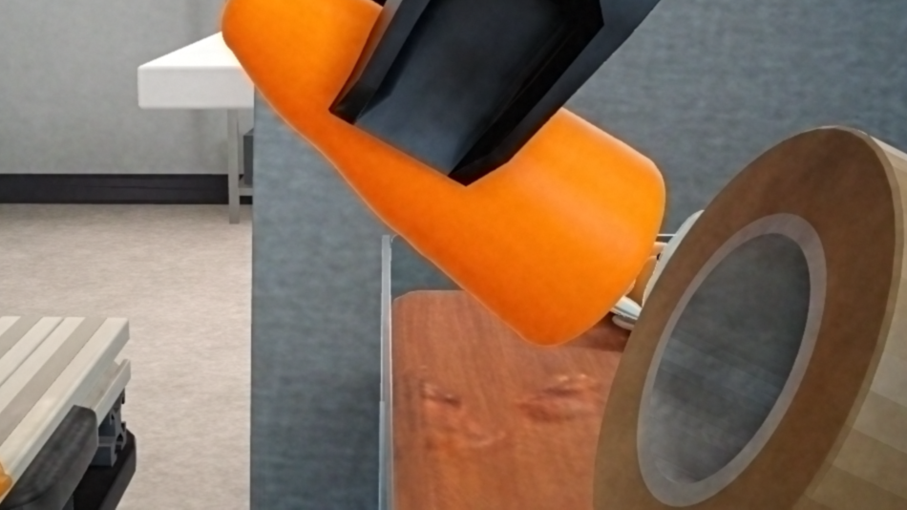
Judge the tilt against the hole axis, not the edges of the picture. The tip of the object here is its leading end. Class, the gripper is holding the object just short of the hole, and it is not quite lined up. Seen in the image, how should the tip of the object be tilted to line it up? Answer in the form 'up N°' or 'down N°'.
up 7°

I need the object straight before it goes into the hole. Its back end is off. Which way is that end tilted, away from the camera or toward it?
Toward the camera.

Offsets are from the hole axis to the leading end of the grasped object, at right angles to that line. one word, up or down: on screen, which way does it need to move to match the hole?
down

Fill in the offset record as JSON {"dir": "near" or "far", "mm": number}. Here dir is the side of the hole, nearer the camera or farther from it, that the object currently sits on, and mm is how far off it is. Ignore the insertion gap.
{"dir": "far", "mm": 7.8}

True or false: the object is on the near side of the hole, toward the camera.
False
